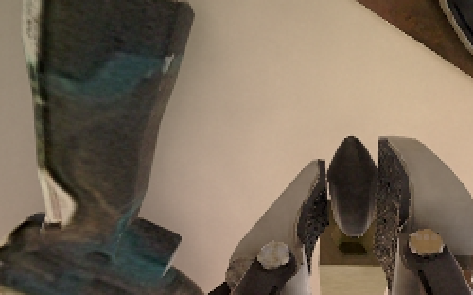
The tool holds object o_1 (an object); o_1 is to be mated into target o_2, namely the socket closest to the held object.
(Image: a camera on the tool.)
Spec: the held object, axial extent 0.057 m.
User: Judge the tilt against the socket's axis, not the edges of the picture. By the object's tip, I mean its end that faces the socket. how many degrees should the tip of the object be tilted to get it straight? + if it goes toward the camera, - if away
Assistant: -8.4°
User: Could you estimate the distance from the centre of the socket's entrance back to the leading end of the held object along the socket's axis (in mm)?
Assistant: 2.7 mm
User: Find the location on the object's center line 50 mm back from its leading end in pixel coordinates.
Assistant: [351, 153]
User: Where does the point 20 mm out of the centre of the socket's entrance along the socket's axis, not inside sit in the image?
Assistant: [357, 214]
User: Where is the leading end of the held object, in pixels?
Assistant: [354, 233]
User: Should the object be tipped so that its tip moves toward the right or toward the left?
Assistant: Its tip should move toward the left.
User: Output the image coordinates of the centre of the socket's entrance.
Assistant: [354, 235]
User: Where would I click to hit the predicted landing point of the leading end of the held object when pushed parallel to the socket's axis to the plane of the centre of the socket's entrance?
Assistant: [354, 236]
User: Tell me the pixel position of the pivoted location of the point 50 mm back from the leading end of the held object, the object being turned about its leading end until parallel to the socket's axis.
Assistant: [363, 170]
